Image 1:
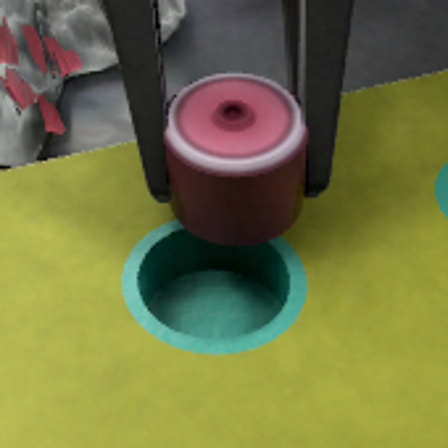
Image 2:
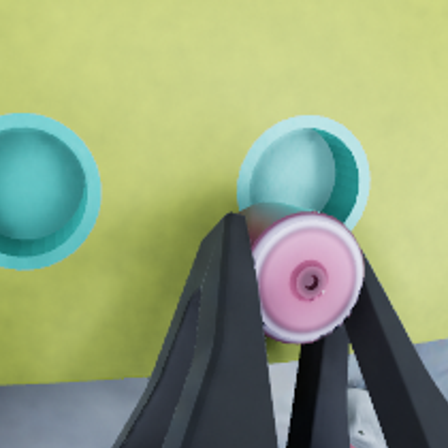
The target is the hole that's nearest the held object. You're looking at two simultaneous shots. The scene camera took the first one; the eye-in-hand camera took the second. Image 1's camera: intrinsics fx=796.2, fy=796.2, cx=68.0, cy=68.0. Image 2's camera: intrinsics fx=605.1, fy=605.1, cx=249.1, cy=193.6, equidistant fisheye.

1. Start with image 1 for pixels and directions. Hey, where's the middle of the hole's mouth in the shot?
(212, 277)
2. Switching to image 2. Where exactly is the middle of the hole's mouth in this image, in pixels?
(306, 187)
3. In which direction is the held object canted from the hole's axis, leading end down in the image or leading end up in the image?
Down
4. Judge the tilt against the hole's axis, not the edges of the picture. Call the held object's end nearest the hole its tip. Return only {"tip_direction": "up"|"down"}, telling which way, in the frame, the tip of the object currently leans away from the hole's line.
{"tip_direction": "down"}
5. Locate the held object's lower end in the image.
(268, 260)
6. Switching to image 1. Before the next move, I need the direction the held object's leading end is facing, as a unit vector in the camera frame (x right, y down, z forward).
[0.14, 0.76, 0.64]
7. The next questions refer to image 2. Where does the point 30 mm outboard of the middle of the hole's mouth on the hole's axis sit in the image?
(373, 222)
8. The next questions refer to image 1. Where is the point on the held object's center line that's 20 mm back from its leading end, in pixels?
(233, 115)
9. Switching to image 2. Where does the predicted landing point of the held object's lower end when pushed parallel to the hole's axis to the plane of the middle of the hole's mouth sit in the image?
(261, 254)
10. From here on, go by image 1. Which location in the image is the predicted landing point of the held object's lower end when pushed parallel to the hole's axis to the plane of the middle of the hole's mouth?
(235, 209)
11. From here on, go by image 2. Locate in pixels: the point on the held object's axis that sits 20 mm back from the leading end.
(309, 281)
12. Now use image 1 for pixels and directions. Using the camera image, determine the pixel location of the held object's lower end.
(234, 191)
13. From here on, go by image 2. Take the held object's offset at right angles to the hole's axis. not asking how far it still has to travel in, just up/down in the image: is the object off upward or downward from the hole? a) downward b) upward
a
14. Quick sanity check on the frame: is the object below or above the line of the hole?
Below
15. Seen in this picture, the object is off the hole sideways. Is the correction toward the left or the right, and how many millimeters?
Toward the right, 10 mm
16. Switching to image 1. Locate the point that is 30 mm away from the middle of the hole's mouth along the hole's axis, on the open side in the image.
(204, 144)
